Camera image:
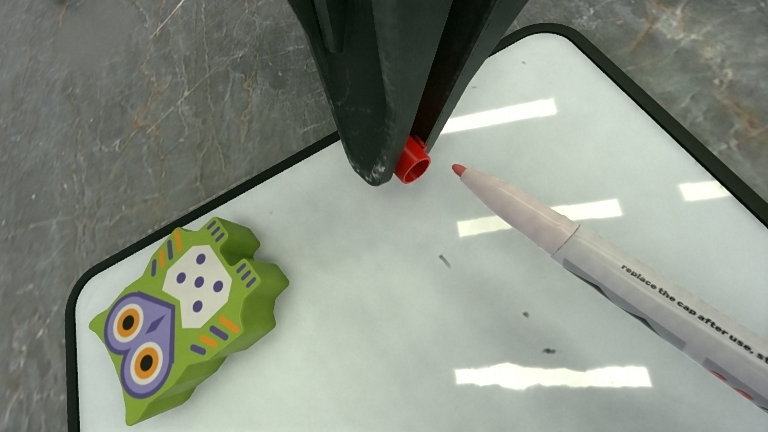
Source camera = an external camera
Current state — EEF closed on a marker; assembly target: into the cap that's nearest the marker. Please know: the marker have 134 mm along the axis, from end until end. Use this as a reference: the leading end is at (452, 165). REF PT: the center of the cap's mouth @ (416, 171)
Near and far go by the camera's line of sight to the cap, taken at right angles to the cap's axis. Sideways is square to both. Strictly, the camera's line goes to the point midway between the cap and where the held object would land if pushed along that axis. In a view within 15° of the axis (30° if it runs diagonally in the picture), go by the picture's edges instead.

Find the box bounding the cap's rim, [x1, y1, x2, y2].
[404, 159, 428, 182]
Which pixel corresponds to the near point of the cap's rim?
(412, 167)
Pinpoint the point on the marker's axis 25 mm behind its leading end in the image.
(533, 220)
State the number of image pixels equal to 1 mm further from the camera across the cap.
1.3
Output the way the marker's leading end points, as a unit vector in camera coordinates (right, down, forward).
[-0.68, -0.61, 0.41]
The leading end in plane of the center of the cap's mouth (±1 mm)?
no
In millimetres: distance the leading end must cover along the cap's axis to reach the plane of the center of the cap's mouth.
5.4 mm
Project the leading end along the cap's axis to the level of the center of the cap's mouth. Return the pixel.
(440, 152)
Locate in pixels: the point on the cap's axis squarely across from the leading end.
(428, 184)
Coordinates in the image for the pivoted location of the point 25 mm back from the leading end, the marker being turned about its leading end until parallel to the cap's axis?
(519, 233)
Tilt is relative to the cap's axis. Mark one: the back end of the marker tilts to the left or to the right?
right
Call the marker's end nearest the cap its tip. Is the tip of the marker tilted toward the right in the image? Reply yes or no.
no
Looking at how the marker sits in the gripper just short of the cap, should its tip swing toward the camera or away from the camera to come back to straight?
Its tip should swing 3° toward the camera.
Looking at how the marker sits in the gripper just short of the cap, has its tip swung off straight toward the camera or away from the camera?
Its tip has swung 3° away from the camera.
